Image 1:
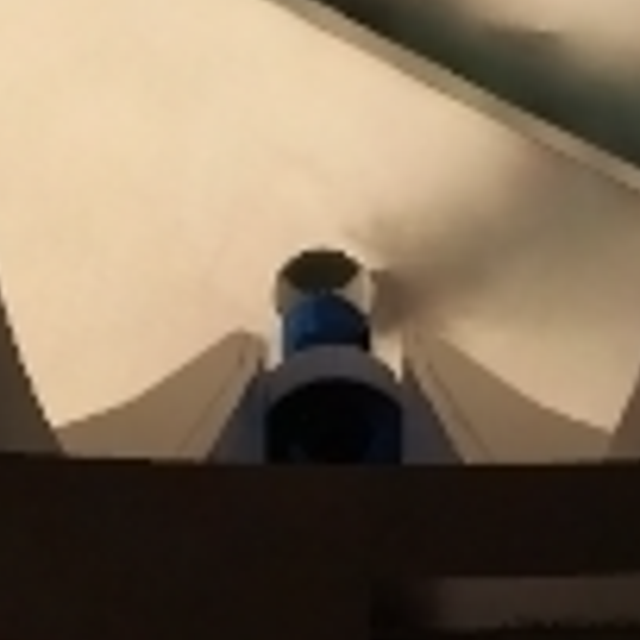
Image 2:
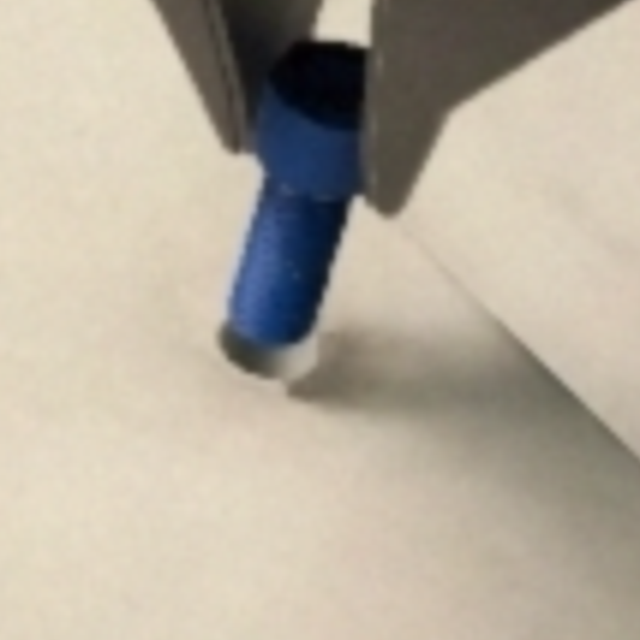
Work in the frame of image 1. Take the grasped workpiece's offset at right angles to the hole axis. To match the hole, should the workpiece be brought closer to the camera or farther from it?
Closer
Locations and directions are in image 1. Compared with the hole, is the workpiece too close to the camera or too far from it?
Too far
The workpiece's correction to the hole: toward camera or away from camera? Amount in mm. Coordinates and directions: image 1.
Toward camera, 2 mm.
